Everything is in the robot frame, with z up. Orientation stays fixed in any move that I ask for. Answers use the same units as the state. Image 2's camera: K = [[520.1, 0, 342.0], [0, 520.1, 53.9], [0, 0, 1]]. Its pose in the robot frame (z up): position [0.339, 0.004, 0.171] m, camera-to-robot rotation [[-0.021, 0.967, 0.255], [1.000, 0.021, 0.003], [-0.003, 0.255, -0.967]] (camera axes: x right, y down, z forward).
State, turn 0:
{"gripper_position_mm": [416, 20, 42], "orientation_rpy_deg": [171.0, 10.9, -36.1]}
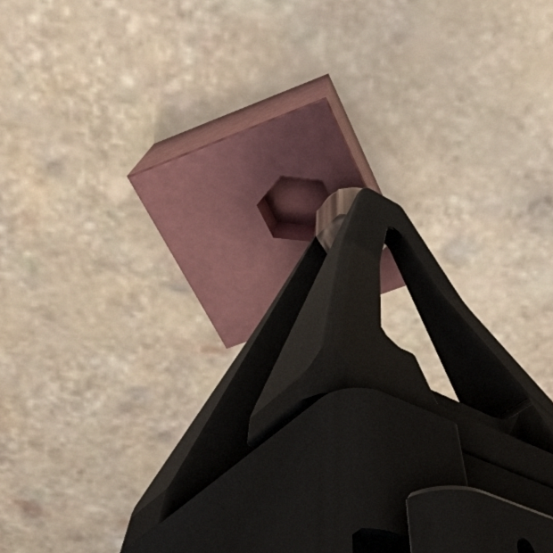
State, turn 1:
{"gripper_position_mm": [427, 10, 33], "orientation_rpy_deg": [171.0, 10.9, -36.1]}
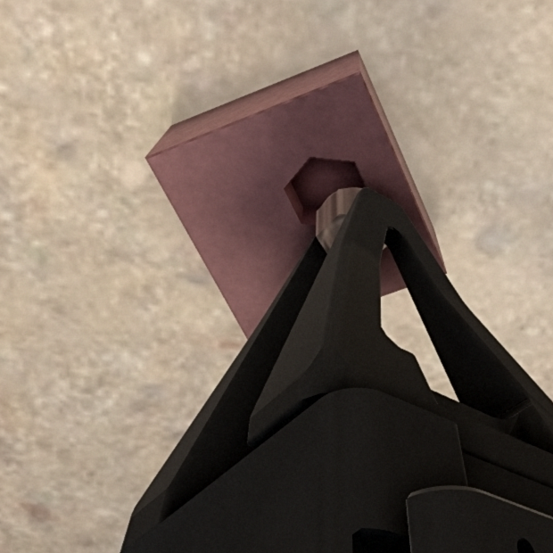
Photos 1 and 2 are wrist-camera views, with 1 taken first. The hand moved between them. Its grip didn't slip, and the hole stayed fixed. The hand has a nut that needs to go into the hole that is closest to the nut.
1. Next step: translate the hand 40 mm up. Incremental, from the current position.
[0, 0, 40]

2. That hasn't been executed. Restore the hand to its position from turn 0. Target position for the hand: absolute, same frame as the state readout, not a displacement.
[416, 20, 42]

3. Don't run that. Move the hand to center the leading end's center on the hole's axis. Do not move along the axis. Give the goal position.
[424, 2, 33]
